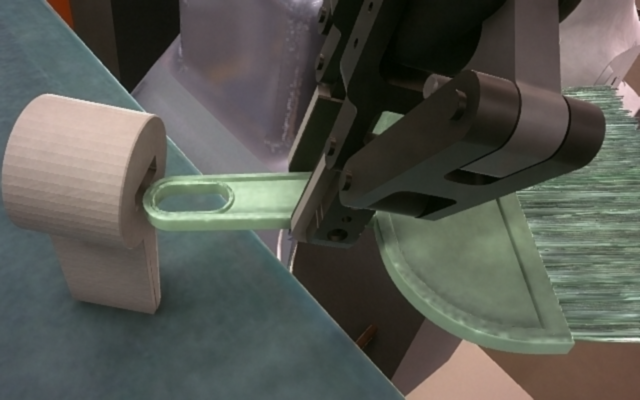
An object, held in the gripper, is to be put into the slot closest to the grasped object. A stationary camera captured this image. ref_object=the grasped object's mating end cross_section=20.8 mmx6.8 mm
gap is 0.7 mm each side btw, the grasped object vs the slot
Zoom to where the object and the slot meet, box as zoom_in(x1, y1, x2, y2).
zoom_in(70, 20, 360, 310)
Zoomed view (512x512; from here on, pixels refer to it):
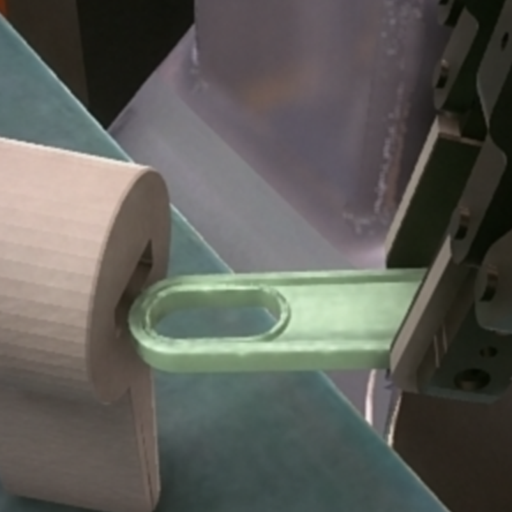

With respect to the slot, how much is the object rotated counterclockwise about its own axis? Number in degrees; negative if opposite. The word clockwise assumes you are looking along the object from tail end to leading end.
+2

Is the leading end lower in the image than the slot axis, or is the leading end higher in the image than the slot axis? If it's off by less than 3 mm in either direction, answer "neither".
lower

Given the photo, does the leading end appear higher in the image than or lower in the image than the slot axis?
lower

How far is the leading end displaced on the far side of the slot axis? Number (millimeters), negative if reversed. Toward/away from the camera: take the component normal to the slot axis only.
-8.1

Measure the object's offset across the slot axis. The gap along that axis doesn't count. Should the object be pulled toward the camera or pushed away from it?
pushed

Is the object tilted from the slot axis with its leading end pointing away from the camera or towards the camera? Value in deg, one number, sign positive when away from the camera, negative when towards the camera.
-2
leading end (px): [130, 324]
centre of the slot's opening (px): [134, 286]
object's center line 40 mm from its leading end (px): [338, 319]
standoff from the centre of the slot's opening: 3.1 mm
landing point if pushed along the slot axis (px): [115, 321]
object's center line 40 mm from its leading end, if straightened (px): [334, 363]
